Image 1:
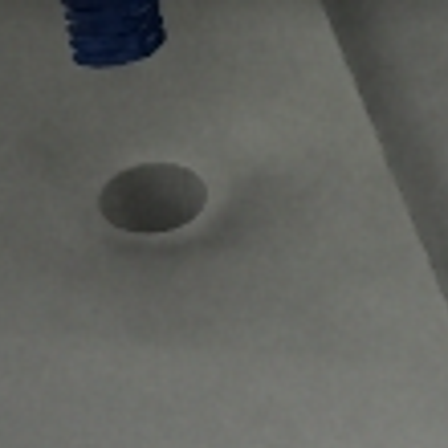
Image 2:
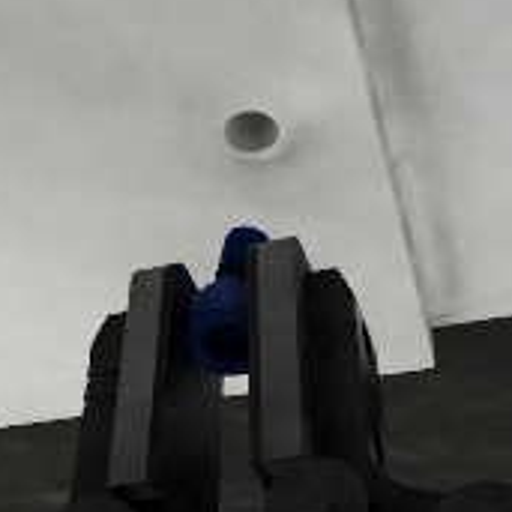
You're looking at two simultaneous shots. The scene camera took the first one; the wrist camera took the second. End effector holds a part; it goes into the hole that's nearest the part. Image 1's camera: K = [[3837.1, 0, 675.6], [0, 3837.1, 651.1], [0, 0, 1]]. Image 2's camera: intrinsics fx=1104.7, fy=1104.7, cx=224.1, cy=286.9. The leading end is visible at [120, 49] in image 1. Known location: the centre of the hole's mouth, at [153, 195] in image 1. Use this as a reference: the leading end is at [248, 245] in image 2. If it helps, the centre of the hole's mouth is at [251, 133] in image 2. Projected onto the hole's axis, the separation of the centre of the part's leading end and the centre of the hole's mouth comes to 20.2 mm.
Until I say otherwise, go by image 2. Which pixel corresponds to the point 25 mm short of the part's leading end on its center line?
[228, 337]
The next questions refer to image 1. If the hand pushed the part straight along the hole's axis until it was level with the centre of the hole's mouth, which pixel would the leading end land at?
[148, 237]
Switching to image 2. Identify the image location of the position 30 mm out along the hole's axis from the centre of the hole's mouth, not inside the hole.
[248, 270]
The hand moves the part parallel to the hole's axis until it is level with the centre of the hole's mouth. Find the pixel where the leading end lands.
[250, 156]
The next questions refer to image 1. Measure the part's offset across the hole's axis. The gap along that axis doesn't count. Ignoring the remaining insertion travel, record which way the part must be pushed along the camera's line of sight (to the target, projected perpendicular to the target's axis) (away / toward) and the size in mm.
Away, 5 mm
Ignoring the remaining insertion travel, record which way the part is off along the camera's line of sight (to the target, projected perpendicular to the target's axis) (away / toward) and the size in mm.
Toward, 5 mm
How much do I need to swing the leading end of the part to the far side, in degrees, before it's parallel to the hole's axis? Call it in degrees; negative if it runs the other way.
18
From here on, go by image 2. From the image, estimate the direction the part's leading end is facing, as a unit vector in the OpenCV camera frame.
[0.13, -0.55, 0.83]
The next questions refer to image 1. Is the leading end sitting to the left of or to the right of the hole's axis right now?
Left
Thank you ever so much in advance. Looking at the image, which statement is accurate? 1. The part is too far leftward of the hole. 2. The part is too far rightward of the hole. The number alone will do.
1
